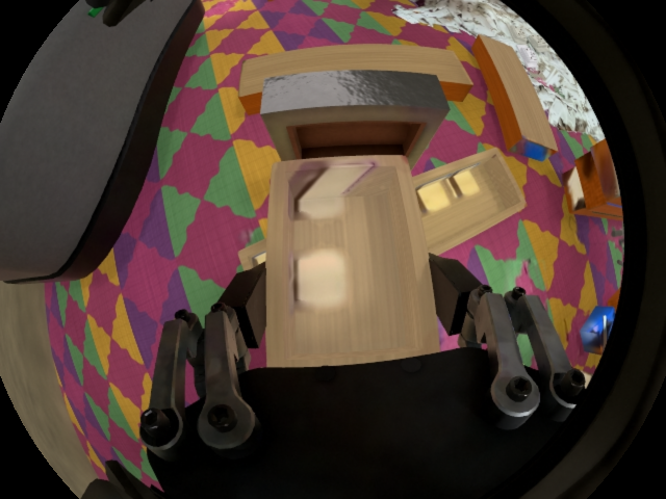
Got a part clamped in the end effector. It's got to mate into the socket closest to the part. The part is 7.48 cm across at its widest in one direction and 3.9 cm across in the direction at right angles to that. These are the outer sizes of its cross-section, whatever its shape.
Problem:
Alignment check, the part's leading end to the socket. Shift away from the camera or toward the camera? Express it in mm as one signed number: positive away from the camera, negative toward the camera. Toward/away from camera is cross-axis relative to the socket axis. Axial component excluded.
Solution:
5.7
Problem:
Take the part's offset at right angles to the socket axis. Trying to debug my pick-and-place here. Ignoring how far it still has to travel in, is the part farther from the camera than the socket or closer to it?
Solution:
Closer
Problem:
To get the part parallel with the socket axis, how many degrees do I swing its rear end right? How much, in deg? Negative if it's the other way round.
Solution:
-1
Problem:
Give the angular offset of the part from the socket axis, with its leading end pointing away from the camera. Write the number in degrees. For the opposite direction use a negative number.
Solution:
11
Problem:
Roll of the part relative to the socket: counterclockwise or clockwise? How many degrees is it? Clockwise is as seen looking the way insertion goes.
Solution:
0°
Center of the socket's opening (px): (356, 141)
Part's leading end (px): (340, 176)
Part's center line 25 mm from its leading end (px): (342, 212)
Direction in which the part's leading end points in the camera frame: [-0.05, -0.95, 0.32]
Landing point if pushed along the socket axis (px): (336, 138)
